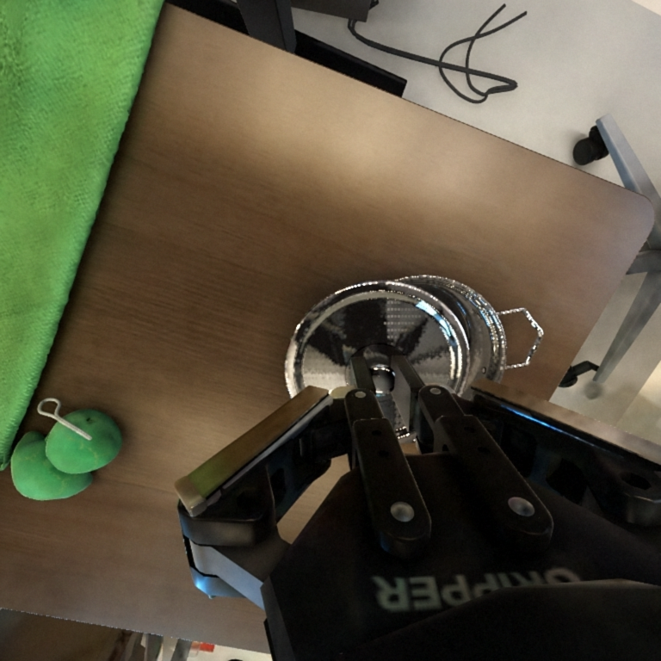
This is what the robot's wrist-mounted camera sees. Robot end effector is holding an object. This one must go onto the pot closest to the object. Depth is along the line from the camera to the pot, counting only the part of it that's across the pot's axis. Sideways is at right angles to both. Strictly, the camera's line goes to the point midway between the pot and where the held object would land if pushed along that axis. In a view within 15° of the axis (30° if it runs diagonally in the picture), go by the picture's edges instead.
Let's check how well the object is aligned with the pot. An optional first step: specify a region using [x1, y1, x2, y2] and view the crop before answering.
[150, 110, 560, 520]
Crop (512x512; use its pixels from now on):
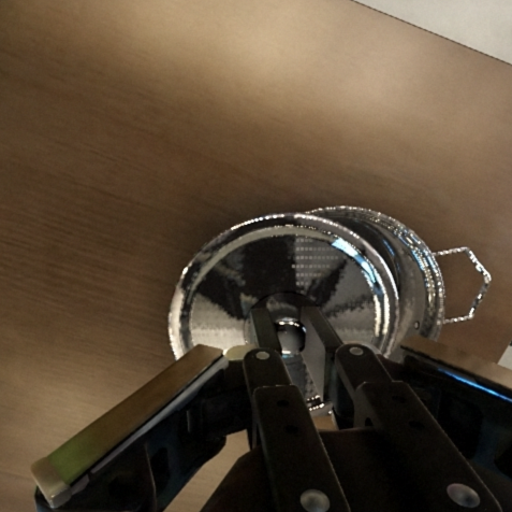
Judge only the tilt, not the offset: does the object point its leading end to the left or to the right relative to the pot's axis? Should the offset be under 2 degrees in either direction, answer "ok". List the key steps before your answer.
Leading end at [282, 325]
10 mm back along its center line: [286, 336]
If it were straight, that would be at [286, 335]
The difference has a component of 0.6 px to the left
At about 2.43 px/mm, that's 0.6 / 2.43 = 0.2 mm
Its tail end leans asin(0.2 / 10) = 1° that way, so its leading end points to the right
So: ok
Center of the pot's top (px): [331, 320]
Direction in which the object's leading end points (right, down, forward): [-0.01, -0.33, 0.94]
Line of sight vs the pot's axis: 29 degrees
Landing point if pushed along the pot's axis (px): [282, 323]
